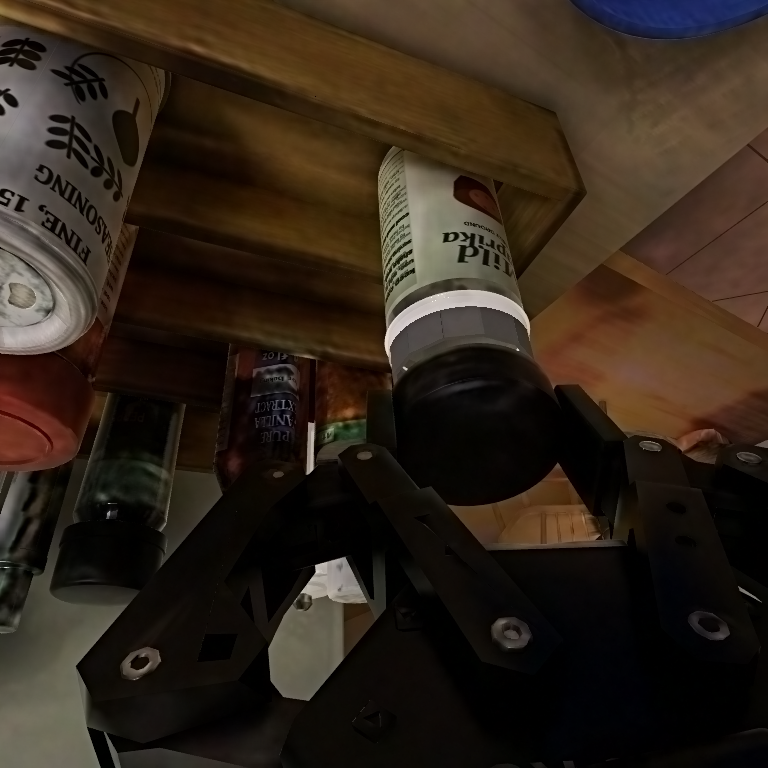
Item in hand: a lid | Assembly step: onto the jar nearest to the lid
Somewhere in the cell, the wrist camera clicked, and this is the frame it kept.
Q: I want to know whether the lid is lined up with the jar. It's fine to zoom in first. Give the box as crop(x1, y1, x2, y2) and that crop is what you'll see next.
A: crop(350, 270, 580, 500)
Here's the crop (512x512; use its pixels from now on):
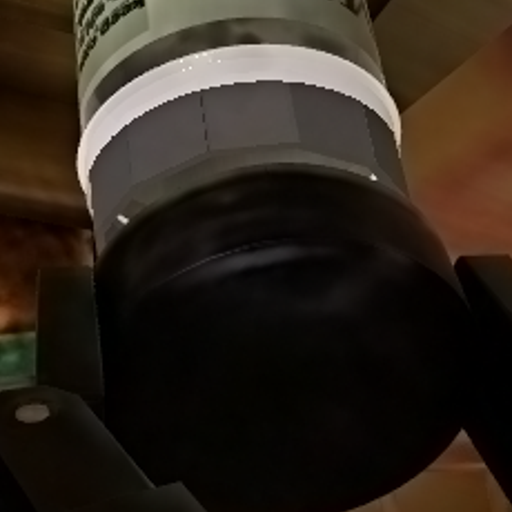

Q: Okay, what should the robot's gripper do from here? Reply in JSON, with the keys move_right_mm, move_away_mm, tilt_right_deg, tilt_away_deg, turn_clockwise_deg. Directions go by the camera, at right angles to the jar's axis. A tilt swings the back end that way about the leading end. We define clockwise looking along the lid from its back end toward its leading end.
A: {"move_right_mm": -0.4, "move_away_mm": 0.1, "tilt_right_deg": -3, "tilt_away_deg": 18, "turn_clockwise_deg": 0}
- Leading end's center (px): (265, 317)
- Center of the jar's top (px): (250, 242)
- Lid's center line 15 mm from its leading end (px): (283, 393)
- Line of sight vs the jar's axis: 56°
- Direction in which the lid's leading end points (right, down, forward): [-0.04, -0.61, 0.79]
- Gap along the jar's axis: 12.6 mm
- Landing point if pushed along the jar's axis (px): (253, 241)
